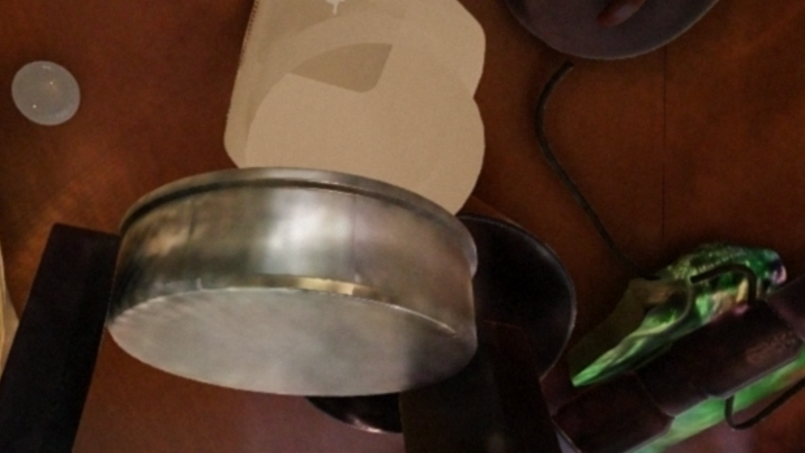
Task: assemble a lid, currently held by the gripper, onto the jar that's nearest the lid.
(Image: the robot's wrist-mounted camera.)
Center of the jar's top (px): (364, 158)
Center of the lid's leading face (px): (294, 256)
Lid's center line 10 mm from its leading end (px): (288, 336)
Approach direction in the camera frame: [0.01, -0.45, 0.90]
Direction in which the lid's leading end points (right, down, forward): [0.08, -0.84, 0.54]
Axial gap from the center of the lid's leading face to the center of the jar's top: 25 mm
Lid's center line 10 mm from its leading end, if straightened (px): (295, 310)
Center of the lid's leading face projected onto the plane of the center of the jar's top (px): (293, 161)
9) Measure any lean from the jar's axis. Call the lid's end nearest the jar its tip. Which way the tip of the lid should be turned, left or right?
It should be turned to the left.
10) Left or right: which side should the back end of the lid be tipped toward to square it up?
Right
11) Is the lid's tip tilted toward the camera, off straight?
Yes.
